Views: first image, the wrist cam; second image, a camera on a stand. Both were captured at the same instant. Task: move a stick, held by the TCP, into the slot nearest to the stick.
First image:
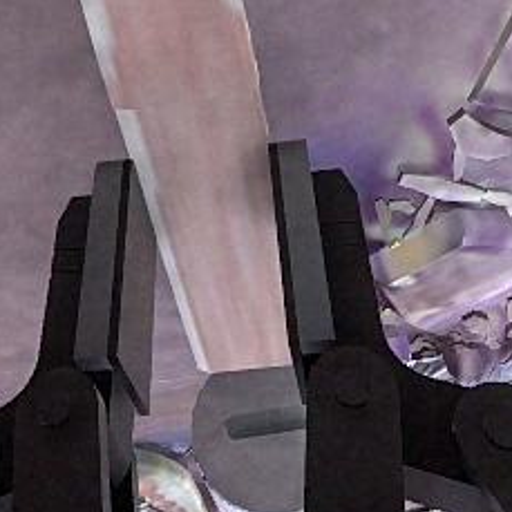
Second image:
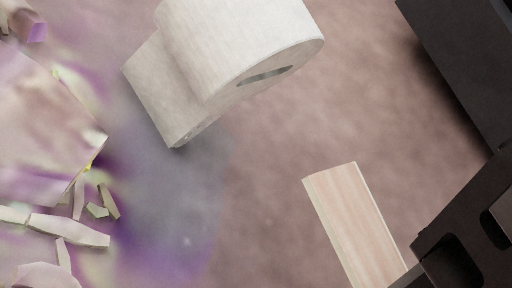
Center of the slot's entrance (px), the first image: [274, 421]
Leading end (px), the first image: [254, 357]
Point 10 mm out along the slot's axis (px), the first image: [266, 400]
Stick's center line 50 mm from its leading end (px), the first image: [212, 195]
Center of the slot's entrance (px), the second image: [265, 75]
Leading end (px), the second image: [328, 170]
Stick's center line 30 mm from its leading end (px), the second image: [372, 261]
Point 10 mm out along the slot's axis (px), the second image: [281, 103]
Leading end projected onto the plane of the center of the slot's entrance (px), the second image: [270, 69]
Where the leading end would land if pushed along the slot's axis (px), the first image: [284, 437]
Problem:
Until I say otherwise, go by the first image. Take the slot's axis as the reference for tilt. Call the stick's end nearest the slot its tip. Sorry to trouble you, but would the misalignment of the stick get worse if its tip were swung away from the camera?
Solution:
No
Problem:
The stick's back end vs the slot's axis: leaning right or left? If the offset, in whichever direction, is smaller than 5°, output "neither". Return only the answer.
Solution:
neither
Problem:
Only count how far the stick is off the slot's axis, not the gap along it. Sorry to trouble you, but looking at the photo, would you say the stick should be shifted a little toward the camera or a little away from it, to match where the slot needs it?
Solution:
away
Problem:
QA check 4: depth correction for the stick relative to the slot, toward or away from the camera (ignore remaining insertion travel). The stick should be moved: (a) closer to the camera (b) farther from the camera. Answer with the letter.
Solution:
b
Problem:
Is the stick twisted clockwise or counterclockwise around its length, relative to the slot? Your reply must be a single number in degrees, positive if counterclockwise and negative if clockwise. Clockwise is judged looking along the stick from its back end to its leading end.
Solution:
-2
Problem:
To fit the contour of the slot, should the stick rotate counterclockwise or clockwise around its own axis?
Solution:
Counterclockwise
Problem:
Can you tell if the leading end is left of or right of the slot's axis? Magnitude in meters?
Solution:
Right, 0.001 m
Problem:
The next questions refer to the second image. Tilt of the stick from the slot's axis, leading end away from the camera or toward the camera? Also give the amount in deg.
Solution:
0°
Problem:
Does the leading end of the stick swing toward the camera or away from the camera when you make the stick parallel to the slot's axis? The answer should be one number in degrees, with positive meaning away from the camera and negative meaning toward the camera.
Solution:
0
